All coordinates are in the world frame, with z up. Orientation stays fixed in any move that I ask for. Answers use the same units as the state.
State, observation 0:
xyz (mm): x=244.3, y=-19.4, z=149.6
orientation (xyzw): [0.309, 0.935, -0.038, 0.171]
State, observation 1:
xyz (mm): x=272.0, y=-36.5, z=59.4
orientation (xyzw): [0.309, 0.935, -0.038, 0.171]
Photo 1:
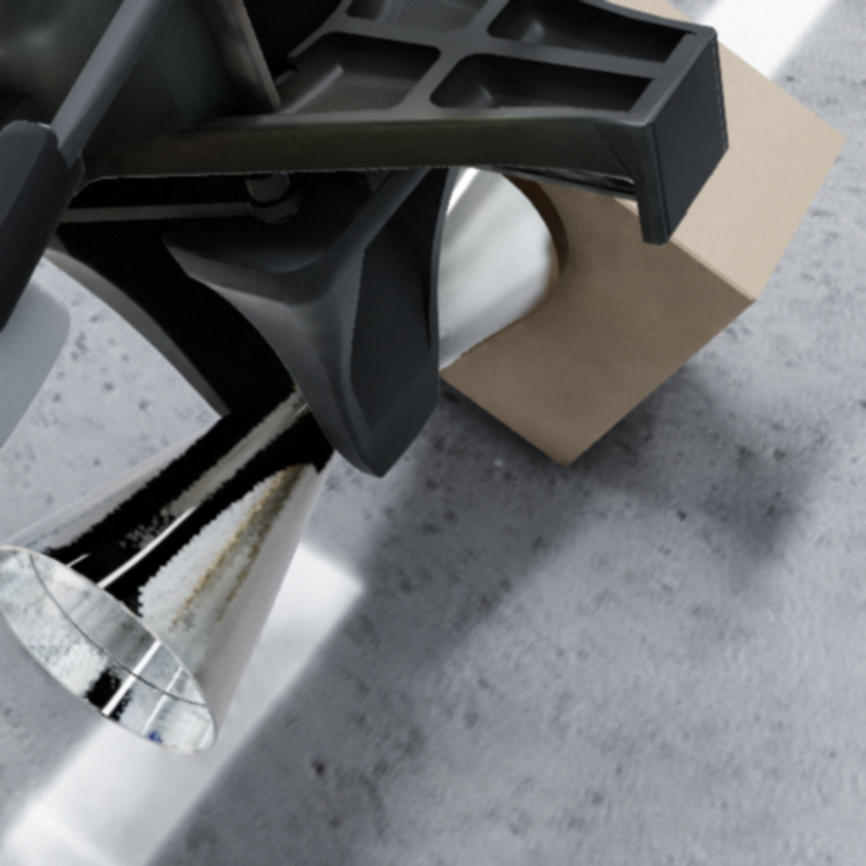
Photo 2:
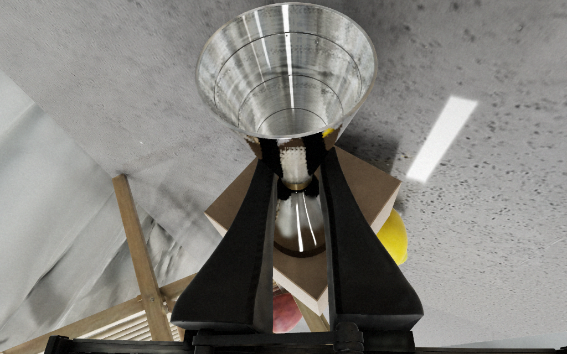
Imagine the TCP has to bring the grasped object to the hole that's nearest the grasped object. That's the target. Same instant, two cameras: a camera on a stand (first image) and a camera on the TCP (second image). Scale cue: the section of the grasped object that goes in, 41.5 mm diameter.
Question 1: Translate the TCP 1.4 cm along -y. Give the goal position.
x=272.0, y=-50.5, z=59.4
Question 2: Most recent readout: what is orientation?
[0.309, 0.935, -0.038, 0.171]
